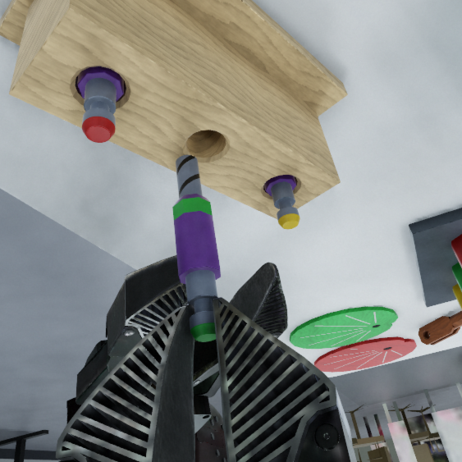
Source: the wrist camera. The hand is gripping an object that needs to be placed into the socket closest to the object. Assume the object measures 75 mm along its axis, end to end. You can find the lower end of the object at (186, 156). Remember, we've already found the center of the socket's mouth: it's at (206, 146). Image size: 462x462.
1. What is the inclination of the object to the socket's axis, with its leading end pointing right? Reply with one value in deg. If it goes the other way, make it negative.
-1

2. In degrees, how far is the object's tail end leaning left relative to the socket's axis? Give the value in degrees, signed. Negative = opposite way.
-1

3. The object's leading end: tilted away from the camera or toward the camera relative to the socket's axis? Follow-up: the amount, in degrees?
0°

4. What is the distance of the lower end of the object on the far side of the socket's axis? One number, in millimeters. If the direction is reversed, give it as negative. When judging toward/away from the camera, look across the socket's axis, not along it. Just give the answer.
3
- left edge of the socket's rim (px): (183, 149)
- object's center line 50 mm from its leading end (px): (198, 266)
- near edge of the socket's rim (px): (205, 130)
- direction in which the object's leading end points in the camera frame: [-0.15, -0.81, 0.57]
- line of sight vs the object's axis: 49°
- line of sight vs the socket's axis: 48°
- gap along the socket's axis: 2 mm
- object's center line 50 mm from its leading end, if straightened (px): (196, 266)
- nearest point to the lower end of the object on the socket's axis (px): (206, 149)
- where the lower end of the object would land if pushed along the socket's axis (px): (185, 154)
